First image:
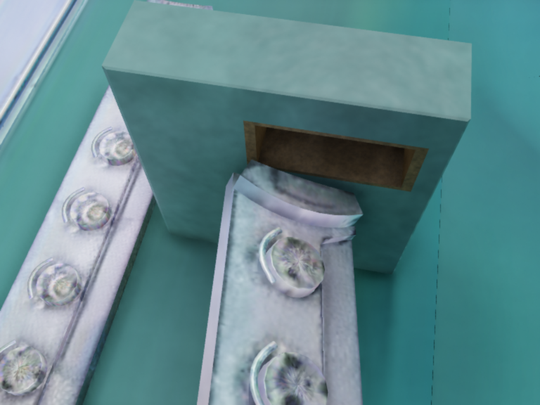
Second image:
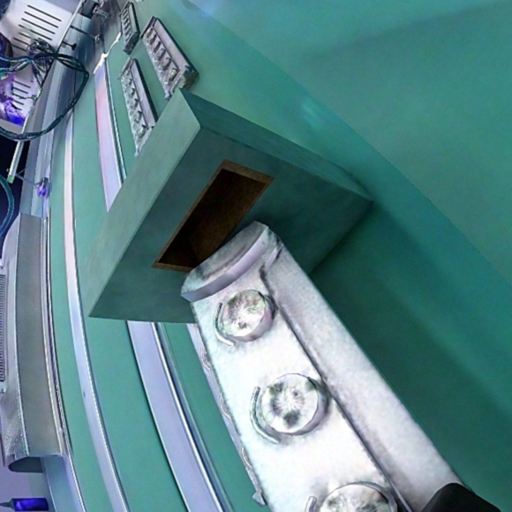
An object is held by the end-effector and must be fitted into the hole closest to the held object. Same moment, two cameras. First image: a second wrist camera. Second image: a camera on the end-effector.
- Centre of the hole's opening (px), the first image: (330,157)
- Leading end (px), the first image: (293,190)
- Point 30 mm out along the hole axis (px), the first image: (313,253)
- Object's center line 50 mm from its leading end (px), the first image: (291,349)
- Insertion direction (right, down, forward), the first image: [0.20, -0.85, 0.49]
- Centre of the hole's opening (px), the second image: (209,225)
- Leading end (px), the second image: (228,259)
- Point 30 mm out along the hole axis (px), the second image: (244,297)
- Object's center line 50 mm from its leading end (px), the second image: (286,371)
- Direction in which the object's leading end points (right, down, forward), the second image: [-0.35, -0.41, 0.84]
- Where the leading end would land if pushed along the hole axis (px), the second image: (222,248)
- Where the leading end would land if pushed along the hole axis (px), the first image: (297,175)
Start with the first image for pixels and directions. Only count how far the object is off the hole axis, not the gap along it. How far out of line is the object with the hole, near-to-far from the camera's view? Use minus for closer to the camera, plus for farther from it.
+12.2 mm
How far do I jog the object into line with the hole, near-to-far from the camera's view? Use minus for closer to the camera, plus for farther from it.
-12.2 mm
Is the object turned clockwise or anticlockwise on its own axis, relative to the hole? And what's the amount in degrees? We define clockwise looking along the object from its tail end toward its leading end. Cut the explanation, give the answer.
Clockwise, 23°
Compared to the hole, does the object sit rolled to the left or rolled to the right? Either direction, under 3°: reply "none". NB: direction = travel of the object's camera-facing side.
Right
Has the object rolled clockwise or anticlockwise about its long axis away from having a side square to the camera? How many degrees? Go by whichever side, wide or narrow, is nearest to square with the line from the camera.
Clockwise, 24°
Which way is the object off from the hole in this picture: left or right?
left
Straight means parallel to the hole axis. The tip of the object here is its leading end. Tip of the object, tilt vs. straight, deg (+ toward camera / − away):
-10°
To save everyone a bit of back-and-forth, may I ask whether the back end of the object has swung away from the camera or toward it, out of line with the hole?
Toward
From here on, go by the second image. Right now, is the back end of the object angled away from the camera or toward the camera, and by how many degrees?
Toward the camera, 13 degrees
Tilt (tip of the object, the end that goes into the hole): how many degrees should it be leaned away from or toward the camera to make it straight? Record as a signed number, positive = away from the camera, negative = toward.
-13°
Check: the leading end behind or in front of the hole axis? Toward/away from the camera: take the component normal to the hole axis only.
Behind
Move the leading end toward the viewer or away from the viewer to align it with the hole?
Toward
